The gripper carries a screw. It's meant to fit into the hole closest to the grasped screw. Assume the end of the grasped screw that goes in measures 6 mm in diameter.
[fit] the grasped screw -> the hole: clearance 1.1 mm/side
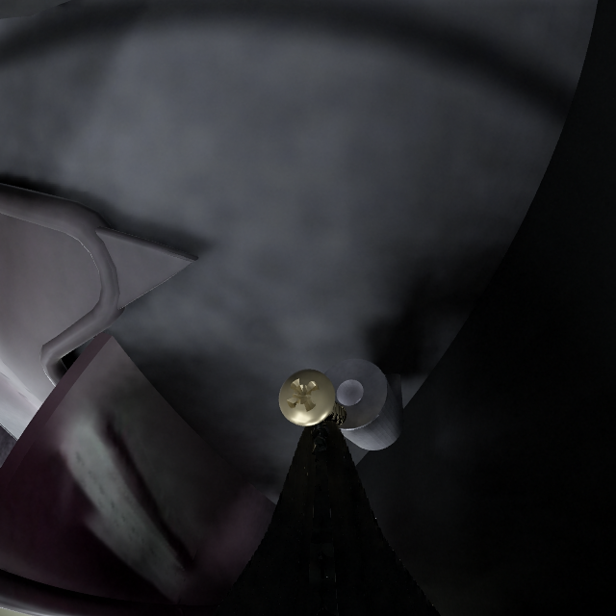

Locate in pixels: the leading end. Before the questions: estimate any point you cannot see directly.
(336, 415)
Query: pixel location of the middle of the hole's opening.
(349, 392)
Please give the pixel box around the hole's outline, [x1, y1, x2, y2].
[336, 379, 363, 405]
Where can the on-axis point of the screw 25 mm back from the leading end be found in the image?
(306, 397)
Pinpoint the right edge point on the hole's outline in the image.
(363, 390)
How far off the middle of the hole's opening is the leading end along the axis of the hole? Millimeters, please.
2.2 mm
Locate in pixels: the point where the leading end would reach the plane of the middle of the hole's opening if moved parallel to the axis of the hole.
(338, 417)
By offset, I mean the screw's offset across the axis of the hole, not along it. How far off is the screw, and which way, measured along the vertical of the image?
7.1 mm toward the bottom
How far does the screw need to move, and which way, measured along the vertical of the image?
7.1 mm toward the top
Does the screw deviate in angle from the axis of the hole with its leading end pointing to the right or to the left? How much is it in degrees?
left, 3.8 degrees
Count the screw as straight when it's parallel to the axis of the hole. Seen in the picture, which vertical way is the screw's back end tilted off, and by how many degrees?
Down, 8.2°
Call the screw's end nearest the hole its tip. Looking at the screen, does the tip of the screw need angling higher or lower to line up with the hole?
Lower
